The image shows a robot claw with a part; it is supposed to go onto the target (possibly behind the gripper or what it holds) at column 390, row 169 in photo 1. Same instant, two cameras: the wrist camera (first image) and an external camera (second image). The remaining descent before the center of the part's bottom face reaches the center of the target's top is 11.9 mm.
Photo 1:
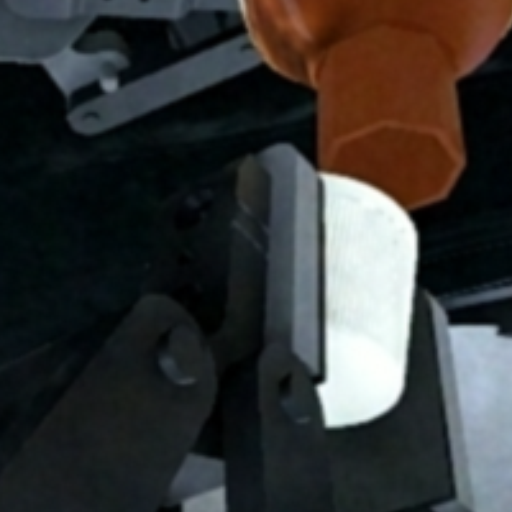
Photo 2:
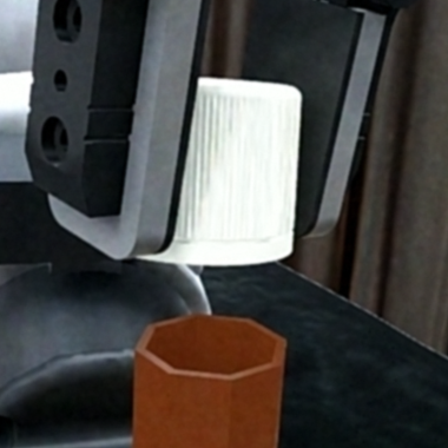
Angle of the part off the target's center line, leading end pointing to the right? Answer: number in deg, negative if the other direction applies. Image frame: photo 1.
8
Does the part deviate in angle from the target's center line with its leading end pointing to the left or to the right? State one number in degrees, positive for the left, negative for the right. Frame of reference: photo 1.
-8
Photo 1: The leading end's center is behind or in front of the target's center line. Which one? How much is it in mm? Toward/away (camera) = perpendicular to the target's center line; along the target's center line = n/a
behind, 1.0 mm
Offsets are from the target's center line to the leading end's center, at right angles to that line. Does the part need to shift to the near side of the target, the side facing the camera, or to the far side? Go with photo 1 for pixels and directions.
near
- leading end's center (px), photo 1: (321, 234)
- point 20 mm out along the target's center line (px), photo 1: (397, 272)
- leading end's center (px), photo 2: (199, 245)
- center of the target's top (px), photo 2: (212, 343)
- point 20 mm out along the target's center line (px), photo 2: (220, 218)
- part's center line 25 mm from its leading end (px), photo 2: (206, 83)
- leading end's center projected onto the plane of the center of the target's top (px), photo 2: (195, 314)
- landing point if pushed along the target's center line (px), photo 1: (321, 176)
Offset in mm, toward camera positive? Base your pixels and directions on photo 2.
-10.8 mm
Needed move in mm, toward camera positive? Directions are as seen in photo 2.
10.8 mm
